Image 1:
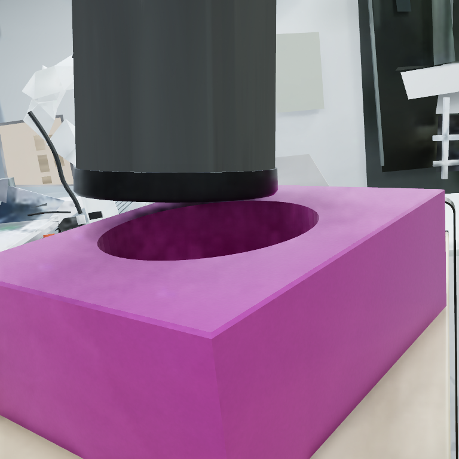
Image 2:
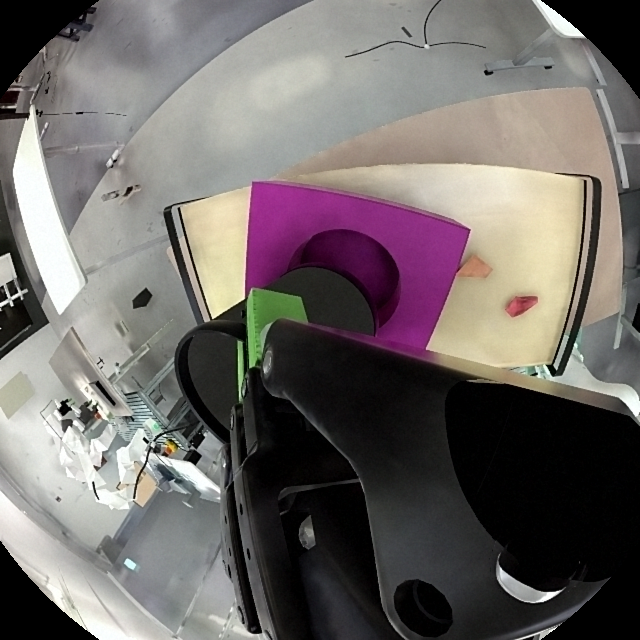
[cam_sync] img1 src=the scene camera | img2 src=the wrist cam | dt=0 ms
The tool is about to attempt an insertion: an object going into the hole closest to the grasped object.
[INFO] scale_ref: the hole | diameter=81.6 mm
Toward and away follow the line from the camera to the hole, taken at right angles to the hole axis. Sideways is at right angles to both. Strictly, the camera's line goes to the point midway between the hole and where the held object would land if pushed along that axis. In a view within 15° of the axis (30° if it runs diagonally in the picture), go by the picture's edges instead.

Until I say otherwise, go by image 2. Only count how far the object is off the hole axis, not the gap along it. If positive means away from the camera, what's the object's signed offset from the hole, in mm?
+23 mm

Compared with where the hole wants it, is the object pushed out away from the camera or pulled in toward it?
Pushed out

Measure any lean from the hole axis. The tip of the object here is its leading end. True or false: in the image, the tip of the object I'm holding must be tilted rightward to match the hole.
False

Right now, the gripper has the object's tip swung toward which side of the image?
Right

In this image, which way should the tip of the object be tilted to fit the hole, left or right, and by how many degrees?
Left, 9 degrees

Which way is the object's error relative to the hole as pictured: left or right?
Left
